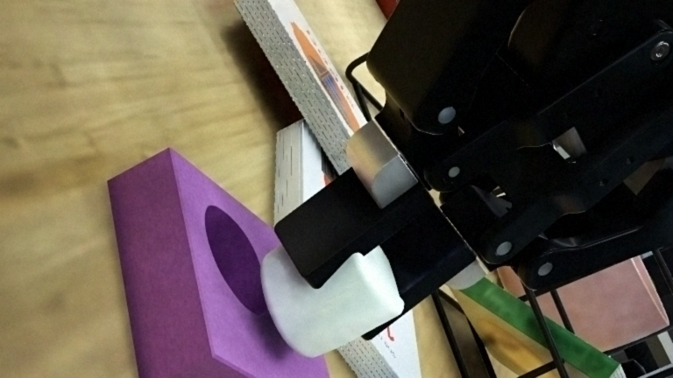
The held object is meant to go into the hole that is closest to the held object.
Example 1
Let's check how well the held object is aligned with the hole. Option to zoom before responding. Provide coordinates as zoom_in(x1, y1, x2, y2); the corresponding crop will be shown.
zoom_in(70, 68, 380, 378)
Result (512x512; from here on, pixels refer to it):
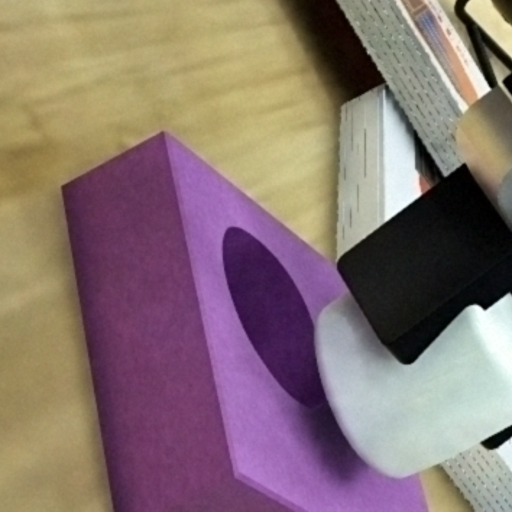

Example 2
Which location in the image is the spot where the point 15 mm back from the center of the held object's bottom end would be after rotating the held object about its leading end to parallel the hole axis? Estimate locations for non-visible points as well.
(432, 359)

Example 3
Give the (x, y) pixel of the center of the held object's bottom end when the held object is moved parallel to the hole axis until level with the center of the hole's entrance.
(318, 414)

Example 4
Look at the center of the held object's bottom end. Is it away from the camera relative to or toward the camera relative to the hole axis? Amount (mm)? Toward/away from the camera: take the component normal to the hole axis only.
1.8 mm toward

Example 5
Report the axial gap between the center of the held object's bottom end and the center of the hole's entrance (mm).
6.1

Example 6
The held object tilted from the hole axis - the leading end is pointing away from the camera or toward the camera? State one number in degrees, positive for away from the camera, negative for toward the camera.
-0.6

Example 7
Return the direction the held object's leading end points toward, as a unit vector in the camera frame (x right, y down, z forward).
[-0.87, 0.44, 0.24]

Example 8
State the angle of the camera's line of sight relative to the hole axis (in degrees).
69.3

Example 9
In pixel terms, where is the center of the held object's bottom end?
(351, 398)

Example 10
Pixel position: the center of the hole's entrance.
(275, 316)
